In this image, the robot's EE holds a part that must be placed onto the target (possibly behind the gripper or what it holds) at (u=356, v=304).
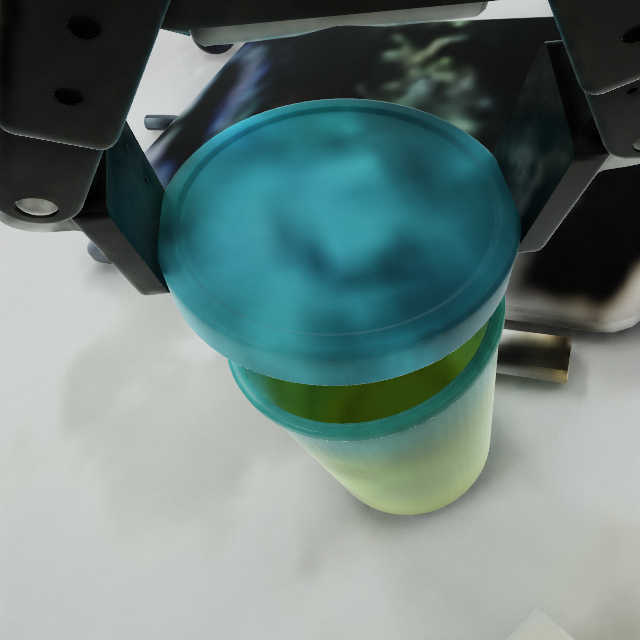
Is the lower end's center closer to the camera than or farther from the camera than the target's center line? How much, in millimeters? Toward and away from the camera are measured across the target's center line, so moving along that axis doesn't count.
3 mm farther

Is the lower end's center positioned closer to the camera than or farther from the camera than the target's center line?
Farther

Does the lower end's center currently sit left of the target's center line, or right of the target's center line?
Right

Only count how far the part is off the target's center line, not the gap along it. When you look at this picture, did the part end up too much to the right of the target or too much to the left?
right

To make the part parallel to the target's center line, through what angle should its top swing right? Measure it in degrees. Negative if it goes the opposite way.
-12

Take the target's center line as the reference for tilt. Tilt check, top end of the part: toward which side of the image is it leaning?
Right

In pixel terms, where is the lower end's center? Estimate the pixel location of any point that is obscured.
(336, 238)

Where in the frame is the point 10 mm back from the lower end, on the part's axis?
(334, 203)

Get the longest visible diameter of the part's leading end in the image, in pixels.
346

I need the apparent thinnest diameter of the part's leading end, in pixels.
253

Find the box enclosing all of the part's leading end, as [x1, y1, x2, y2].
[166, 132, 511, 386]

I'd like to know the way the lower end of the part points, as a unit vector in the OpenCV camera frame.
[0.06, 0.59, 0.80]

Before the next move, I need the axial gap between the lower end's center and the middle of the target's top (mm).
20

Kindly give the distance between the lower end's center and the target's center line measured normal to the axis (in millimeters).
3
